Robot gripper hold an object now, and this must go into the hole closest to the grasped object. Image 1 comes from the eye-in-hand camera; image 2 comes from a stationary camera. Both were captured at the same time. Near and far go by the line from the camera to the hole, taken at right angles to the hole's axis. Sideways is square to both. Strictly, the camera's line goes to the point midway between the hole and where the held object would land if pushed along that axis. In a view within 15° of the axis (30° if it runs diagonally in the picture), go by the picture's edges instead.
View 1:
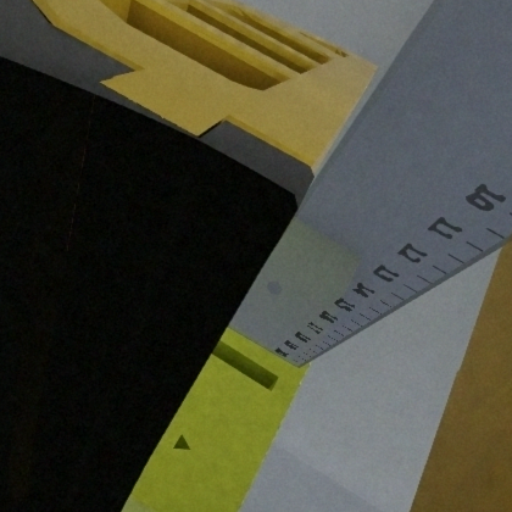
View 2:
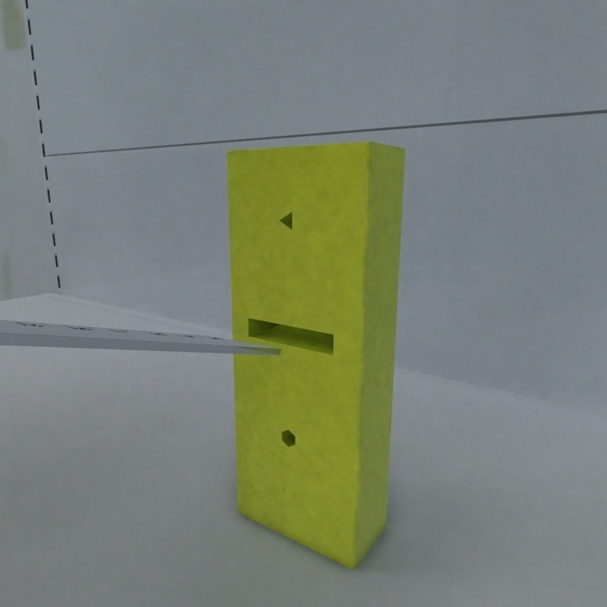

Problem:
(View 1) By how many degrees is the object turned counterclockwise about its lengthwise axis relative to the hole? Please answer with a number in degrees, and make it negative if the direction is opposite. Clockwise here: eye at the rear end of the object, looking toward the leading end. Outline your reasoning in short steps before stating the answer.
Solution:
Across its leading end, its midline runs from (221, 320) to (300, 366)
Matched to the hole, that would run from (222, 318) to (299, 368)
So it's rolled about 3° counterclockwise
So: 3
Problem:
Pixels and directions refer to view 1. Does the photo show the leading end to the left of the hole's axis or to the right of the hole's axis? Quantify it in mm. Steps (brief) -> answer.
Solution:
Leading end at (260, 343), hole at (233, 357)
Gap along the axis ≈ 15.6 mm
Pushed straight in, it lands at (244, 365)
Its miss has a component of 13.5 px right
Scale that way ≈ 3.11 px/mm
Offset = 13.5 / 3.11 = 4.3 mm
So: right, 4.3 mm
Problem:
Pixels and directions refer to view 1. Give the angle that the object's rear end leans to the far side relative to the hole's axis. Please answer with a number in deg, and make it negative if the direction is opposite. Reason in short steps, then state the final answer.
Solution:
If it were straight, the object would be seen about 35° from end-on
It's seen about 19° from end-on
Its rear end leans 35 - 19 = 16° to the near side, so its leading end points to the far side
So: -16
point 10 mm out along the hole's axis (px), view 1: (242, 343)
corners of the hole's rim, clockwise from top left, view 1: (195, 324), (278, 377), (271, 391), (186, 338)
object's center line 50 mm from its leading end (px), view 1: (313, 294)
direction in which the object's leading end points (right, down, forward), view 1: [-0.13, 0.29, 0.95]
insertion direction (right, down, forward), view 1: [-0.26, 0.52, 0.81]
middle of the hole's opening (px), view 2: (288, 335)
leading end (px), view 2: (243, 345)
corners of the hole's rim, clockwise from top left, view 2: (248, 317), (333, 334), (333, 355), (248, 336)
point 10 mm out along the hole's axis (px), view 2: (267, 343)
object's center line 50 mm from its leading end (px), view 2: (72, 334)
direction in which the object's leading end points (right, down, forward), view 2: [0.56, 0.11, 0.82]
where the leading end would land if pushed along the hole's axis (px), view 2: (276, 332)
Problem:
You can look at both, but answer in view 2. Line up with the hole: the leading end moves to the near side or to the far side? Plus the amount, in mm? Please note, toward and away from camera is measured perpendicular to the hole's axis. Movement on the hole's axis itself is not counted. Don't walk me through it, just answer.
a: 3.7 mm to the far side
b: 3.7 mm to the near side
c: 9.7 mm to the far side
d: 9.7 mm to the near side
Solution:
b
